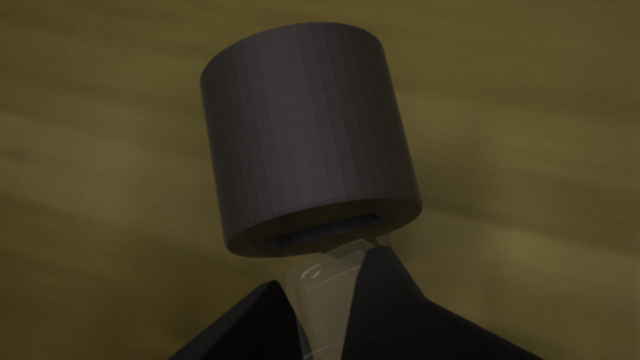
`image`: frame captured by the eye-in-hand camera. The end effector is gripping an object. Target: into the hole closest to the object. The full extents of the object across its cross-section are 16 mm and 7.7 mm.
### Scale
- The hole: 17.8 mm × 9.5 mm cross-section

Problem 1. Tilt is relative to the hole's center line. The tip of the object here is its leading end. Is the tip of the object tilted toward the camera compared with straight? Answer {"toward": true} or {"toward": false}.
{"toward": false}
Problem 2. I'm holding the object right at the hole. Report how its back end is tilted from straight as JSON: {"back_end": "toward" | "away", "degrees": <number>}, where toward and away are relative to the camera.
{"back_end": "toward", "degrees": 16}
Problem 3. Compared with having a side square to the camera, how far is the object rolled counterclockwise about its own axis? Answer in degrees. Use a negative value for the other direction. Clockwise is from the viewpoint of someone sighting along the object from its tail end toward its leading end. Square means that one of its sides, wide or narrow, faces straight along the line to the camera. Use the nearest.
27
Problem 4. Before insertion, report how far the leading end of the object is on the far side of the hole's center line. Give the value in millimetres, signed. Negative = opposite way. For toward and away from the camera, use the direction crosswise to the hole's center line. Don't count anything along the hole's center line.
3.7
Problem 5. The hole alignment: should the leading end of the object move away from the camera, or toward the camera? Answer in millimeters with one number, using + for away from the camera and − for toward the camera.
-3.7
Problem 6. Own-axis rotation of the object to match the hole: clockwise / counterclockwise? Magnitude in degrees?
15 deg clockwise
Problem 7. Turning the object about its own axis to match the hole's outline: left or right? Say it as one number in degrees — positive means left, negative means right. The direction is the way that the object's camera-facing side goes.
-15
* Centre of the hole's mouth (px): (325, 231)
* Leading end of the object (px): (330, 259)
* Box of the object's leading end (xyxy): [281, 235, 377, 283]
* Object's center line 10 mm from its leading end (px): (343, 316)
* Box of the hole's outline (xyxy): [266, 213, 381, 247]
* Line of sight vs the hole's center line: 77 deg
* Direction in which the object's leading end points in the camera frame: [-0.19, -0.81, 0.55]
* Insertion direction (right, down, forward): [-0.19, -0.93, 0.30]
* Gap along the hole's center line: 4.0 mm
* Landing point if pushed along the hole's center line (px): (326, 236)
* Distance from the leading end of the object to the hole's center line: 3.7 mm
